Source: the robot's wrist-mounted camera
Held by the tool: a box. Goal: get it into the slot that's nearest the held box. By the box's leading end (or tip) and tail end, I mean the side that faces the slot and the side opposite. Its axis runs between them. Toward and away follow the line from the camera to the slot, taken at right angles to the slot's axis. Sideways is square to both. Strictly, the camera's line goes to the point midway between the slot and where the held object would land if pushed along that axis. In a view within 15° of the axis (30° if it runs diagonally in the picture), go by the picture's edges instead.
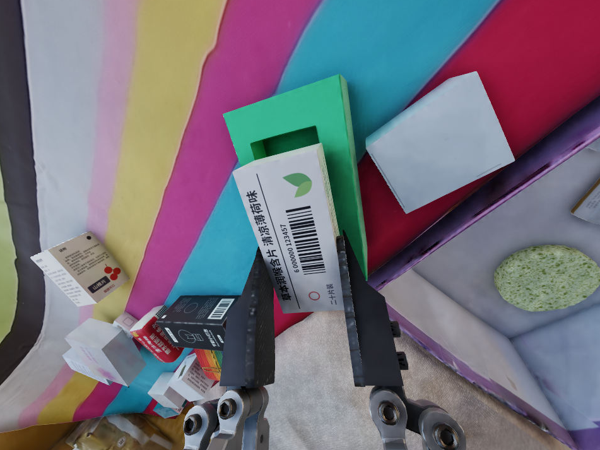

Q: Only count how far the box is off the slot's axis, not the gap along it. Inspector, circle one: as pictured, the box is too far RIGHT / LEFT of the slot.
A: Right

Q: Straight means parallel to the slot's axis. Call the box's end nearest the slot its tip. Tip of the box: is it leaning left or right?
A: Left.

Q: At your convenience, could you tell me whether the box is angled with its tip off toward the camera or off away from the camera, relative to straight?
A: Away

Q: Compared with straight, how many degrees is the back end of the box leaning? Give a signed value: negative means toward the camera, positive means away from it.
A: -5°

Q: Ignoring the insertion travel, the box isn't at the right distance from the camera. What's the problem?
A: It's too far from the camera.
